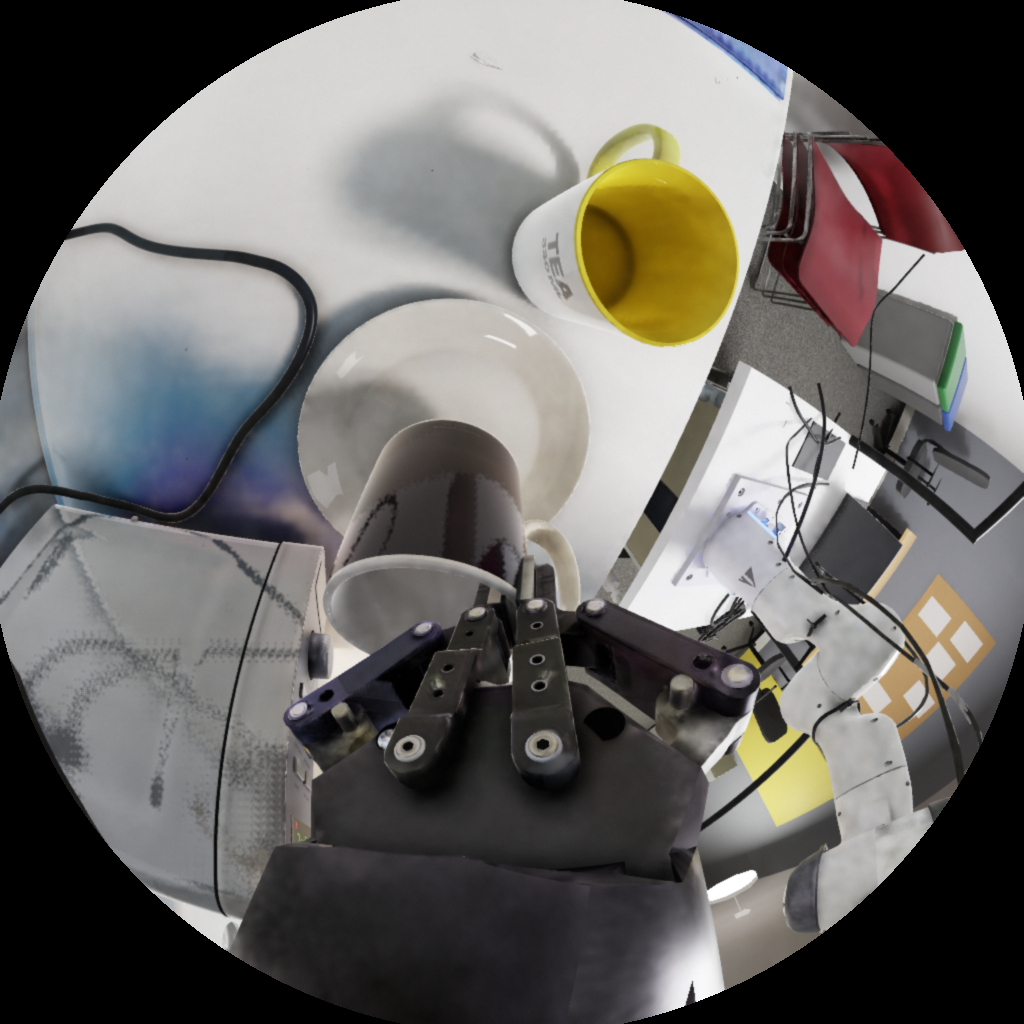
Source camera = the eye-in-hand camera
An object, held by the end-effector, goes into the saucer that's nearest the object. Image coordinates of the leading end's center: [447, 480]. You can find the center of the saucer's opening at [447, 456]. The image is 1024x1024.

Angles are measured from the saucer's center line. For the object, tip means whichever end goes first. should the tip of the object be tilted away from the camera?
yes
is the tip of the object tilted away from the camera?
no
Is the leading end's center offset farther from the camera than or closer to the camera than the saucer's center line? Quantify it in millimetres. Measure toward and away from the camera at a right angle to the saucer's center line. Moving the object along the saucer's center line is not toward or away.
10 mm farther
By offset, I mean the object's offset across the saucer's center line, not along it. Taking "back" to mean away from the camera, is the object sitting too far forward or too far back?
too far back
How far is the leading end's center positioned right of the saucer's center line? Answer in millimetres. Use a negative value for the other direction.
-3
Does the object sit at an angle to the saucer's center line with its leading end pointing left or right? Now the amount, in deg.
12 degrees right
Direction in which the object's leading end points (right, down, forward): [-0.03, -0.66, 0.75]
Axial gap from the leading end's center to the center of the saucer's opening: 12 mm
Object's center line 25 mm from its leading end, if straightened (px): [451, 503]
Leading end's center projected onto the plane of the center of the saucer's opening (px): [446, 471]
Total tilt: 13 degrees
